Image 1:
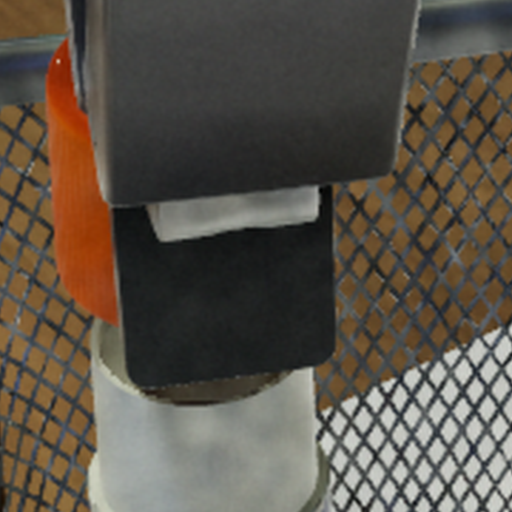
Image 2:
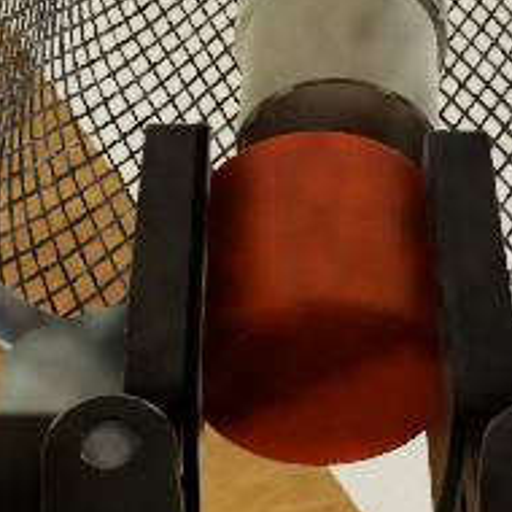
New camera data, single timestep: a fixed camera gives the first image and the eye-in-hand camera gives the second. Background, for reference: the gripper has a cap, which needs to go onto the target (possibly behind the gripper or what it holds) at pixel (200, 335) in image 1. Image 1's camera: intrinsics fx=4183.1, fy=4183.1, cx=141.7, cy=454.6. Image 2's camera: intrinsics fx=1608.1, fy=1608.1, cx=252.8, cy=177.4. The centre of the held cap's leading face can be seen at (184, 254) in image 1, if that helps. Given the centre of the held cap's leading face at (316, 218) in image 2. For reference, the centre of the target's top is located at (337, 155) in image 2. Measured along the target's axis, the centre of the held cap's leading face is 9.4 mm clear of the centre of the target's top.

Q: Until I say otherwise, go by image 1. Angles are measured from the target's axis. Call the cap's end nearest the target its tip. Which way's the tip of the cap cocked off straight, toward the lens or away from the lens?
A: Away
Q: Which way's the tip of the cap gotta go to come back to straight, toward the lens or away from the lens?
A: Toward
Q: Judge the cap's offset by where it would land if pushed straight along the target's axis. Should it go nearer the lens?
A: Yes
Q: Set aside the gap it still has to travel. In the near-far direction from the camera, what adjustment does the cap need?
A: Move it nearer the camera.
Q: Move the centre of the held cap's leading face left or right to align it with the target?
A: Right
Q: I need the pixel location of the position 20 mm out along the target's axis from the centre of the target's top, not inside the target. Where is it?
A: (191, 182)
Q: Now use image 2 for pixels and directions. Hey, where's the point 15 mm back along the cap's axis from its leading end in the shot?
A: (319, 321)
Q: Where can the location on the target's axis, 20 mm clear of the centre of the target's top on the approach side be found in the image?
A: (332, 285)
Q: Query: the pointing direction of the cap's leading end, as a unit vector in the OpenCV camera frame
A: [0.01, -0.70, 0.71]
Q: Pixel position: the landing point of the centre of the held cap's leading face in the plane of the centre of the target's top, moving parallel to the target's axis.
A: (319, 160)
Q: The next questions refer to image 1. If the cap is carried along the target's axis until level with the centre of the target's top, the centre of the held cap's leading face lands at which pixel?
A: (188, 325)
